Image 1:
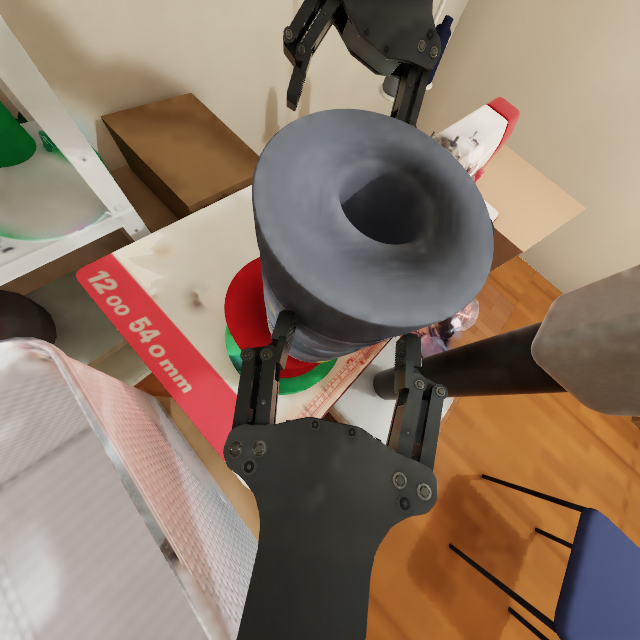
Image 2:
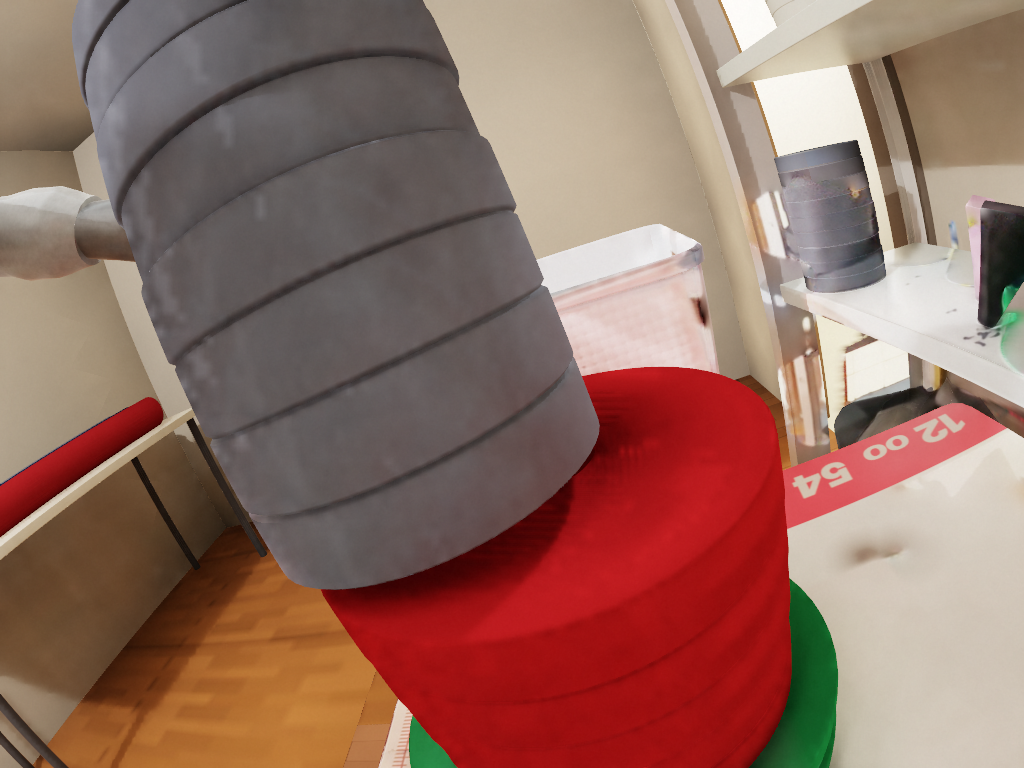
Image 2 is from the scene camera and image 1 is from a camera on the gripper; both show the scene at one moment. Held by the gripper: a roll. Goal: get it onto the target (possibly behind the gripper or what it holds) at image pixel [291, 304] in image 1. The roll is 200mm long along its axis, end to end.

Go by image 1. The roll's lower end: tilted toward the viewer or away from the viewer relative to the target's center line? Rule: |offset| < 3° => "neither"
Away

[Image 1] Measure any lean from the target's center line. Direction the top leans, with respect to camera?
Toward the camera.

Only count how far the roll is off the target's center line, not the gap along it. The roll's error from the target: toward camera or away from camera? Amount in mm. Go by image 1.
Toward camera, 8 mm.

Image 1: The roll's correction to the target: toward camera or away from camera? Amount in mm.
Away from camera, 8 mm.

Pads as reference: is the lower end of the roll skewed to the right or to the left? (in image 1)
Left
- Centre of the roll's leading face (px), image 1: (314, 316)
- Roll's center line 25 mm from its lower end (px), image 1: (318, 310)
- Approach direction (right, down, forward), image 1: [-0.20, 0.34, 0.92]
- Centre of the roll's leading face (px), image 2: (435, 483)
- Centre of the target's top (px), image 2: (531, 463)
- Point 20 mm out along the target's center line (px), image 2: (513, 414)
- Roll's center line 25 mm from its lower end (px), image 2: (404, 421)
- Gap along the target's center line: 0.007 m
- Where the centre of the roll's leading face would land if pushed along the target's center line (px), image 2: (442, 499)
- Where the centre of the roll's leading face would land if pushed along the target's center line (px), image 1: (313, 317)

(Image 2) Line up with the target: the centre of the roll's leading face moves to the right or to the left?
Right
